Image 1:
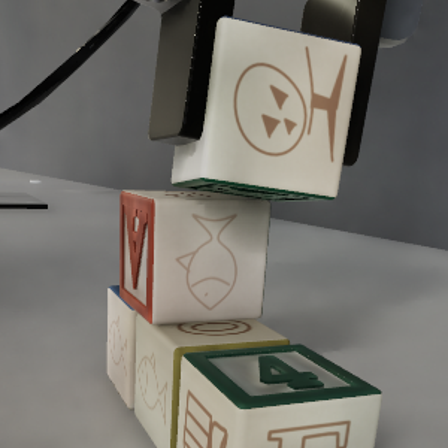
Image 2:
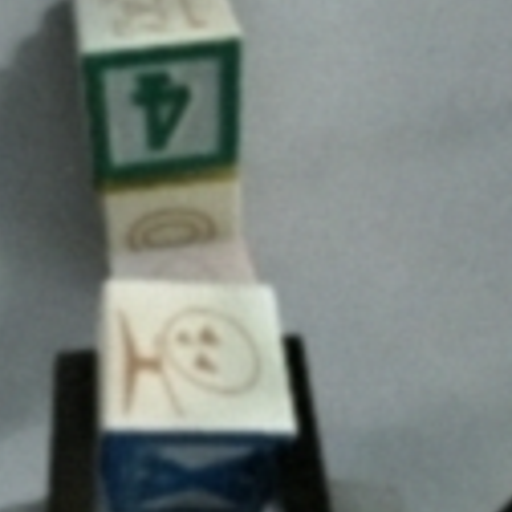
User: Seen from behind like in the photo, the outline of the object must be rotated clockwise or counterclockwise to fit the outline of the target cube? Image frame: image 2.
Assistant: counterclockwise
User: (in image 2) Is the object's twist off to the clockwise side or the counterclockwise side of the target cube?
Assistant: clockwise
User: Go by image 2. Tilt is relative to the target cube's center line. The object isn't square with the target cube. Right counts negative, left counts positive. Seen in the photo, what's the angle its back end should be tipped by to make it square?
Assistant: -7.5°
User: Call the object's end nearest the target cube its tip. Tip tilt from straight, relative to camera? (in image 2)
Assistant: 3.7° toward the camera.
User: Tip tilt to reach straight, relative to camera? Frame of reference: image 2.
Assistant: 3.7° away from the camera.
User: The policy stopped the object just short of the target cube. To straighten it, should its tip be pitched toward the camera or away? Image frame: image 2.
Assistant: Its tip should be pitched away from the camera.
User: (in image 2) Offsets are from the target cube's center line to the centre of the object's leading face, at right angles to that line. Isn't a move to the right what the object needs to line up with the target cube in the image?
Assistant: Yes
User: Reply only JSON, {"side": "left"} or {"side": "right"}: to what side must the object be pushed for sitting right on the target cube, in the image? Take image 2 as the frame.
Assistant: {"side": "right"}
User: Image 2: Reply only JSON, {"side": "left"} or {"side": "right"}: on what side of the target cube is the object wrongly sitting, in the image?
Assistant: {"side": "left"}
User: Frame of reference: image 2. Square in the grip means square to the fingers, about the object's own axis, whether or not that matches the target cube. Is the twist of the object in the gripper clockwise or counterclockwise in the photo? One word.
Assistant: clockwise
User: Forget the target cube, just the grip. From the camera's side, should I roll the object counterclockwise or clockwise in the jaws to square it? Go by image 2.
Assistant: counterclockwise
